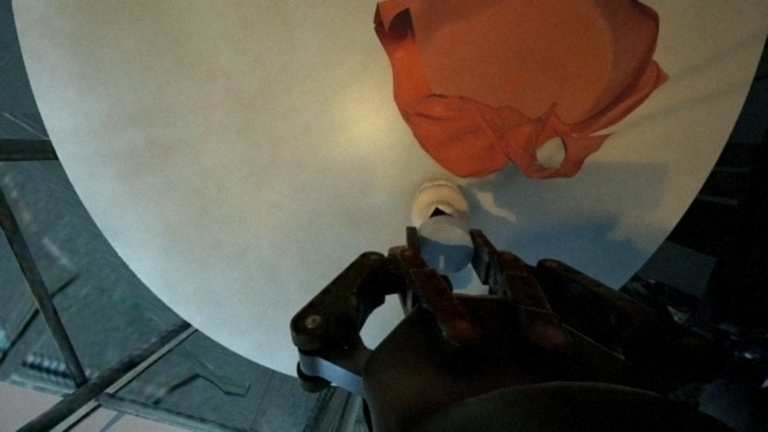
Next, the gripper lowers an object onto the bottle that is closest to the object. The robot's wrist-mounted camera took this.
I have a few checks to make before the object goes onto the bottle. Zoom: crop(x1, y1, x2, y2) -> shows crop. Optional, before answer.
crop(400, 200, 500, 300)
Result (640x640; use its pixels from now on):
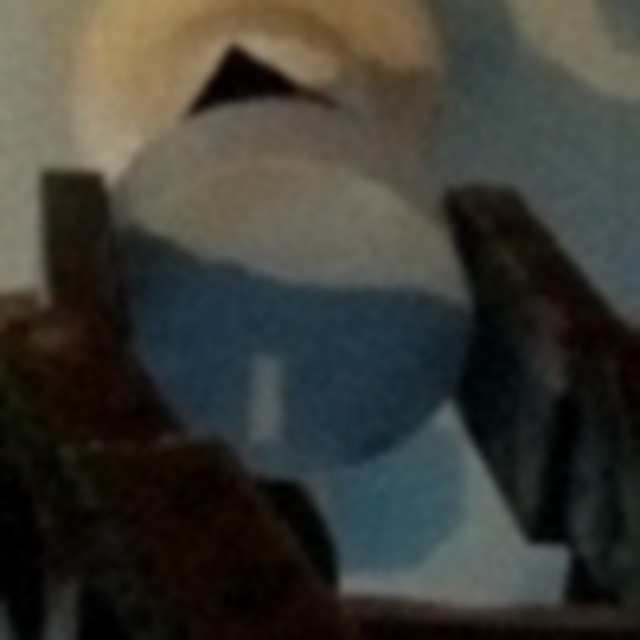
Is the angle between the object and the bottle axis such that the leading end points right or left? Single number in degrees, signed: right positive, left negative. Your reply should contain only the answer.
-1
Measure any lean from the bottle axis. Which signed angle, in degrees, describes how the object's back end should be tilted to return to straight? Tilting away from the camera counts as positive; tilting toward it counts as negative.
-8°
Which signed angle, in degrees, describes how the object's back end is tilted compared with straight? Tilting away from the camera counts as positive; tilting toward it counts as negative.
+8°
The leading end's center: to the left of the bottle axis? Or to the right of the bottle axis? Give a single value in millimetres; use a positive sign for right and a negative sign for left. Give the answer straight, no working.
0
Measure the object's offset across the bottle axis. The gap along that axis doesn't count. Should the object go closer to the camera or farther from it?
Closer
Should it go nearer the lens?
Yes
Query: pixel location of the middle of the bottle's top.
[256, 146]
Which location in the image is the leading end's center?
[268, 255]
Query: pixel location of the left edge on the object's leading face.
[97, 267]
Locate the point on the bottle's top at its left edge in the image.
[141, 155]
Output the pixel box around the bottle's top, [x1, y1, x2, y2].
[140, 35, 376, 253]
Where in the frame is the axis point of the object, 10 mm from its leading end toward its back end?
[274, 301]
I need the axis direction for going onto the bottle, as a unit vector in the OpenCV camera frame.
[0.20, -0.28, 0.94]
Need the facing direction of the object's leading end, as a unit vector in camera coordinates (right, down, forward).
[0.16, -0.41, 0.90]
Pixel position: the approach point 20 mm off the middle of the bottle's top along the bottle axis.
[261, 196]
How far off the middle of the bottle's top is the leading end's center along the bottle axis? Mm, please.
Unclear at this size: probably 17 to 39 mm. A closer look would help.
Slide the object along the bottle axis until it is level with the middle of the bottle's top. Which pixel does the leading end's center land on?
[260, 163]
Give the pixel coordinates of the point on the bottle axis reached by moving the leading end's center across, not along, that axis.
[264, 235]
